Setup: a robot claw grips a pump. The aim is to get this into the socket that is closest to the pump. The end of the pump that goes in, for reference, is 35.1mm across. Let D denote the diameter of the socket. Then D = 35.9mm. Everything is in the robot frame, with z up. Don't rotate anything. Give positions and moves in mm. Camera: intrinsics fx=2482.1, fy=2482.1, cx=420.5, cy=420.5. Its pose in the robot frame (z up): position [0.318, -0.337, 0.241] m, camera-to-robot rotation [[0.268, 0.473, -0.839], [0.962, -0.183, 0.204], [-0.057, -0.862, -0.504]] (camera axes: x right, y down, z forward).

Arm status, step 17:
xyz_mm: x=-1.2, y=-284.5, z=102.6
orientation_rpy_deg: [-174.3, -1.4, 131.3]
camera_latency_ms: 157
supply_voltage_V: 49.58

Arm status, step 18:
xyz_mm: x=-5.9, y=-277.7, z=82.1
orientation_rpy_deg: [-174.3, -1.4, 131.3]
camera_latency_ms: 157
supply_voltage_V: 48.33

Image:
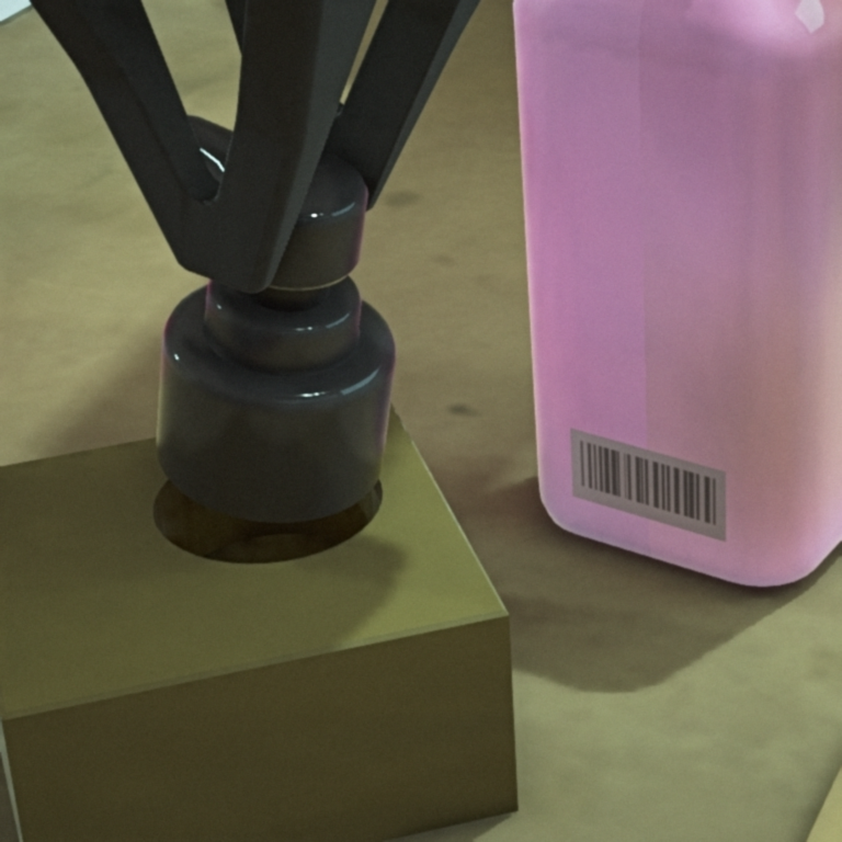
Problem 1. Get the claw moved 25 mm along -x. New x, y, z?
x=-30.9, y=-277.7, z=82.1

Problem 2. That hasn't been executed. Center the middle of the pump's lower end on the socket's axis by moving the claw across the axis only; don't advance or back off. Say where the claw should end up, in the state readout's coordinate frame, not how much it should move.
x=-4.5, y=-279.1, z=82.1
